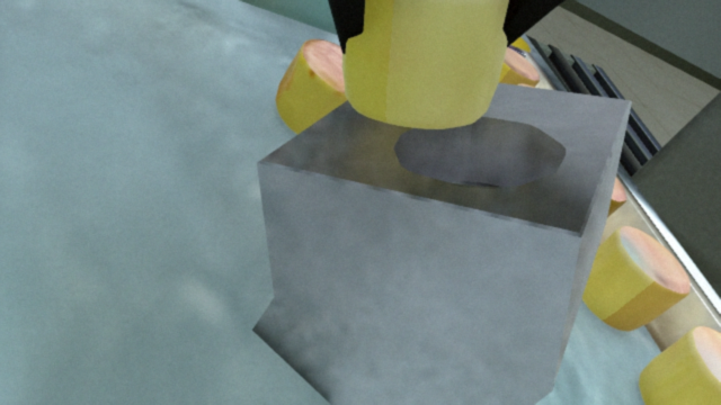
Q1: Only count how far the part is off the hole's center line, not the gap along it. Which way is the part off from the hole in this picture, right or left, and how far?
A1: Left, 16 mm
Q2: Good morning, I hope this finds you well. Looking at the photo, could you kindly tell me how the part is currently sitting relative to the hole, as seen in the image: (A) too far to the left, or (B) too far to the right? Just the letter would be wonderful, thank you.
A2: A
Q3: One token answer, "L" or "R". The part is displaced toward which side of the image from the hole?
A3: L
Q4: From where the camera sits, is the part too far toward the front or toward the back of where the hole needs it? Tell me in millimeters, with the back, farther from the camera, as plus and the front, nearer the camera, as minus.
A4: +12 mm
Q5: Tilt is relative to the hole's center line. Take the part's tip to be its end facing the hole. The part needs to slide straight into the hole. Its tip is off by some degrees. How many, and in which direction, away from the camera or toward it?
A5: 5 degrees, toward the camera.
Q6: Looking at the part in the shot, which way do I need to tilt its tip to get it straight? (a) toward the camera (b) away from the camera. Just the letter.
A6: b
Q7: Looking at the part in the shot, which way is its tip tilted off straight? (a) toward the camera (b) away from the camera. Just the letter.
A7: a
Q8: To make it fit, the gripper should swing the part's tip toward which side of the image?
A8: Right
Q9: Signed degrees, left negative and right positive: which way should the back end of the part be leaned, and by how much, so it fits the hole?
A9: -5°
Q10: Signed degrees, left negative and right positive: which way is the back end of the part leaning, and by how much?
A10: +5°
